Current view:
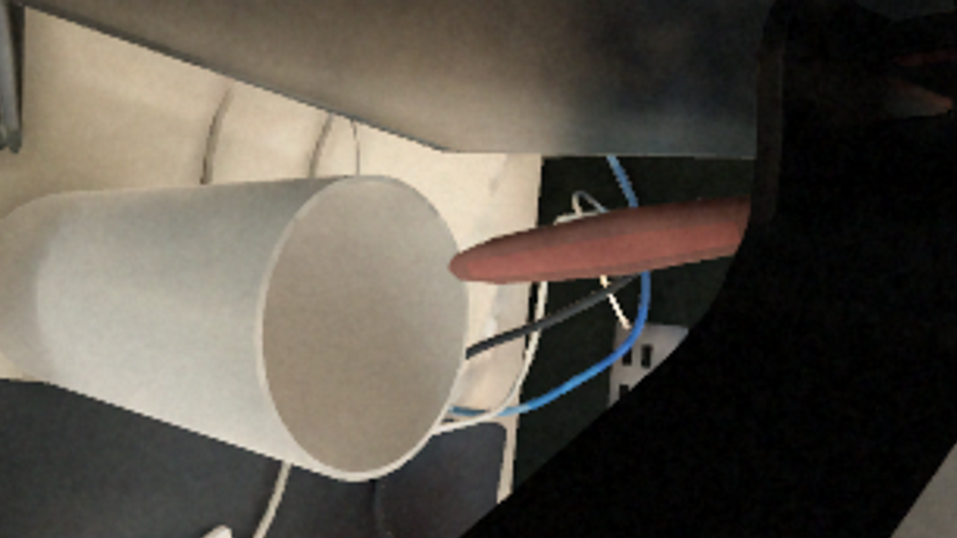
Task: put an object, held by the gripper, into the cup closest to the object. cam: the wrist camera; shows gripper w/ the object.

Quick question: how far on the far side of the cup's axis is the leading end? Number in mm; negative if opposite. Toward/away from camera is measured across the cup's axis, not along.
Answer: +10.1

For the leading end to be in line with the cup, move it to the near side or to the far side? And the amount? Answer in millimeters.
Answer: 10.1 mm to the near side

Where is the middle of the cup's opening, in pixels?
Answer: (377, 328)

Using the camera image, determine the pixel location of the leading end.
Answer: (450, 268)

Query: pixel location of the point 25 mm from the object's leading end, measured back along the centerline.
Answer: (536, 254)

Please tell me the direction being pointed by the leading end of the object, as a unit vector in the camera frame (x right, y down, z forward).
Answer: [-0.81, 0.10, 0.58]

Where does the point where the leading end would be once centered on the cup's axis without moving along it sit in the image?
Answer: (417, 333)

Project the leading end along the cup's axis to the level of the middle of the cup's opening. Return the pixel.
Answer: (410, 265)

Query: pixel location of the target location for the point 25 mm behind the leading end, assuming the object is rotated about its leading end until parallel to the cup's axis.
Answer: (536, 273)

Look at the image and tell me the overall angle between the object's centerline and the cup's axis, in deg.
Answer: 9
